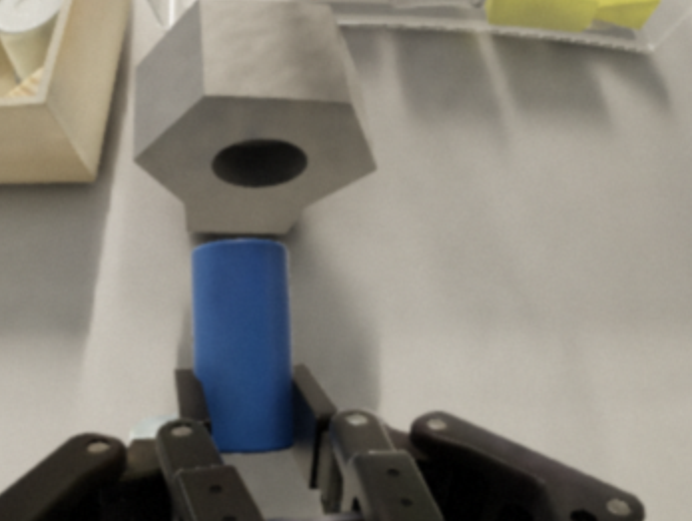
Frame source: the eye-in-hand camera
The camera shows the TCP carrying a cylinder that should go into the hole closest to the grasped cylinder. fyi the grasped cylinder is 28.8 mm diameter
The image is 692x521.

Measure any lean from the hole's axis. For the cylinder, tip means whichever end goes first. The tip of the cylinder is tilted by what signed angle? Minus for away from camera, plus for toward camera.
+9°

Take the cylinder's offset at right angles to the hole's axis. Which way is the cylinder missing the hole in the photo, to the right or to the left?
It's missing it to the left.

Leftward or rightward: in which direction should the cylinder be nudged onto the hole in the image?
Rightward

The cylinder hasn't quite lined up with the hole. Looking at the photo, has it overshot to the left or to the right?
It has overshot to the left.

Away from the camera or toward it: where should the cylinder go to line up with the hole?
Away from it
